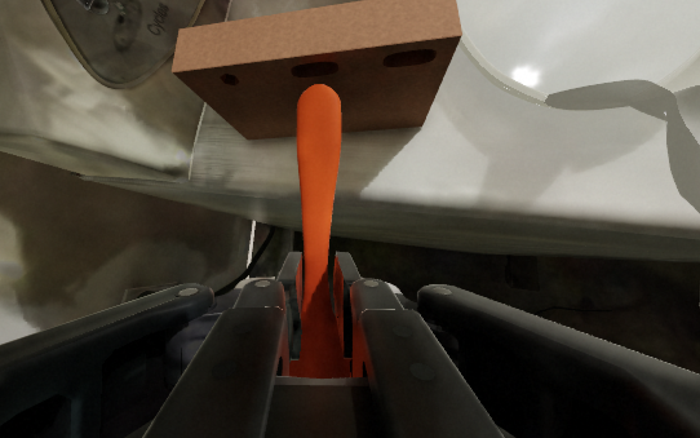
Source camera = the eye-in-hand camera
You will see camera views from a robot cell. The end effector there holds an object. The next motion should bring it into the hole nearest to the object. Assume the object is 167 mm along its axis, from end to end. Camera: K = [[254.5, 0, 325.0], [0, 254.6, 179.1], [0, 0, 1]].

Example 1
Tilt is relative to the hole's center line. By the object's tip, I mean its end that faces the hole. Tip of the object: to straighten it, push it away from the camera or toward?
Away
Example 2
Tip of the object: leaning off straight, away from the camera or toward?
Toward
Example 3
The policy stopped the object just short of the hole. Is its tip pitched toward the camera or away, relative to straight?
Its tip is pitched toward the camera.
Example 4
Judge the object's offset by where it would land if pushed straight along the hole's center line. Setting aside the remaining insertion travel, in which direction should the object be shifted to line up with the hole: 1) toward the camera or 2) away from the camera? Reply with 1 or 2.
2
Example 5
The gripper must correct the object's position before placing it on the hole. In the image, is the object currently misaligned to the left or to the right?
To the right
